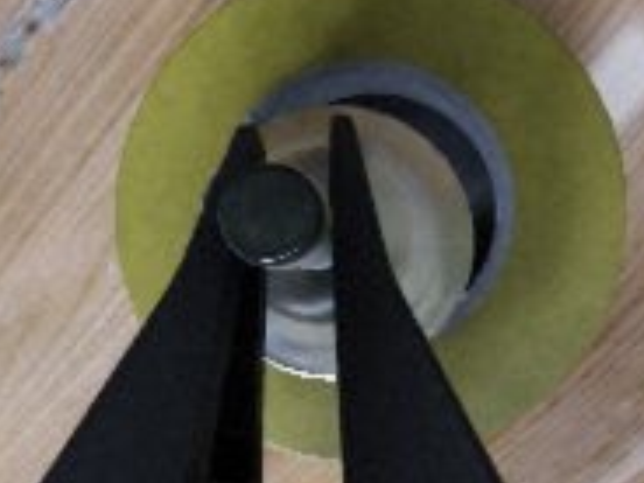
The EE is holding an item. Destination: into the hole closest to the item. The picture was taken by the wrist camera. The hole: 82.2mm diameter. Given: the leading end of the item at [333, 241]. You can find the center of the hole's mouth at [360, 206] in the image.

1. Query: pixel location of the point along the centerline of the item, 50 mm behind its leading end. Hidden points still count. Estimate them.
[317, 235]

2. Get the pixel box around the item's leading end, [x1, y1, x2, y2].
[197, 106, 473, 377]

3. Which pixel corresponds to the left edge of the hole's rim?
[227, 205]

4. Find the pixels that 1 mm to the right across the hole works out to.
3.3

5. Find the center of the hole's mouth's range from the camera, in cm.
24.3 cm

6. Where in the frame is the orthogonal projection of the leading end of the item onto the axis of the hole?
[354, 202]

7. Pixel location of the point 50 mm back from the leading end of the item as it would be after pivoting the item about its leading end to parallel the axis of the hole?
[296, 234]

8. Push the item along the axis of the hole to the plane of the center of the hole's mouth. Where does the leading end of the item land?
[341, 242]

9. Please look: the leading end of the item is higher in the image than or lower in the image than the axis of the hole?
Lower

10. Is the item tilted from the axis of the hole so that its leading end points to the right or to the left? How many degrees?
Left, 5 deg

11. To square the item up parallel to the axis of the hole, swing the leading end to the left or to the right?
Right

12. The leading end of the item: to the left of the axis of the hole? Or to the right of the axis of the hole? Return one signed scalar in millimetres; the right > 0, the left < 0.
-6

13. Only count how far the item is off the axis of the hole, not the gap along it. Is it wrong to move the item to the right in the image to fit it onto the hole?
No
